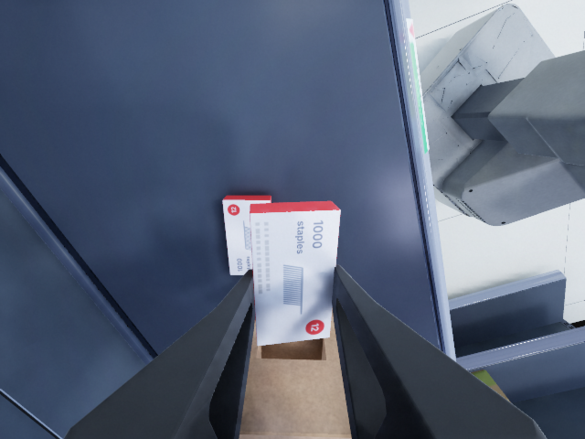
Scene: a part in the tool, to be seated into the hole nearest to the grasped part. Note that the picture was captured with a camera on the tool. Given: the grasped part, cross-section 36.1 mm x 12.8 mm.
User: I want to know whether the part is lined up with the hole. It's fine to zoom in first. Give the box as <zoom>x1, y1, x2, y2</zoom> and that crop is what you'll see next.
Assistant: <zoom>100, 89, 450, 439</zoom>
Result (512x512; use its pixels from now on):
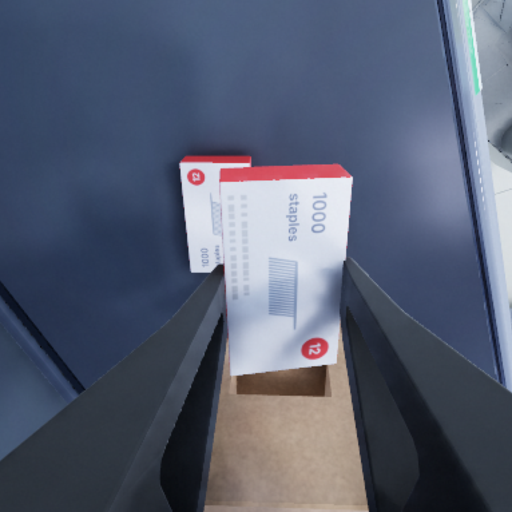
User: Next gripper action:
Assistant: Twist the part 9.8 deg clockwise, as seen from its rear end. Shift the part 18 mm farther from the camera. Then guide it straight in.
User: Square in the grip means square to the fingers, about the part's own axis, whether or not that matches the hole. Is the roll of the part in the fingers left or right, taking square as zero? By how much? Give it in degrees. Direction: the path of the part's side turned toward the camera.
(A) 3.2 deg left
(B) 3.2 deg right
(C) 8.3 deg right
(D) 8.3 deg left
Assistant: C
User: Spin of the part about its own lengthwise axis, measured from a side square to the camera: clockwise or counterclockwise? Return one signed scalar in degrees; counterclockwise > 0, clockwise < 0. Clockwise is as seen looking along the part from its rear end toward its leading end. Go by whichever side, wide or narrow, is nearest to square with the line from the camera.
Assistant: 9.3
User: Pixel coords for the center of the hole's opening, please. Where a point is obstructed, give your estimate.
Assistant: (280, 375)
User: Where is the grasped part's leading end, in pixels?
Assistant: (281, 355)
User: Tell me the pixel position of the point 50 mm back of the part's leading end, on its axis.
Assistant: (283, 227)
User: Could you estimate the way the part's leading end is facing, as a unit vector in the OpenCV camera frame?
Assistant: [-0.01, 0.93, 0.36]
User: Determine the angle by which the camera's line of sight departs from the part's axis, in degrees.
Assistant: 44.1 deg
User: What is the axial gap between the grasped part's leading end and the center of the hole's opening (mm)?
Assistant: 30 mm
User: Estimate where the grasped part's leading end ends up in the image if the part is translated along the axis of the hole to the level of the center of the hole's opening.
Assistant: (280, 415)
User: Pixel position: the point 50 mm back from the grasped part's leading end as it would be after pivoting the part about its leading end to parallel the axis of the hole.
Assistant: (284, 228)
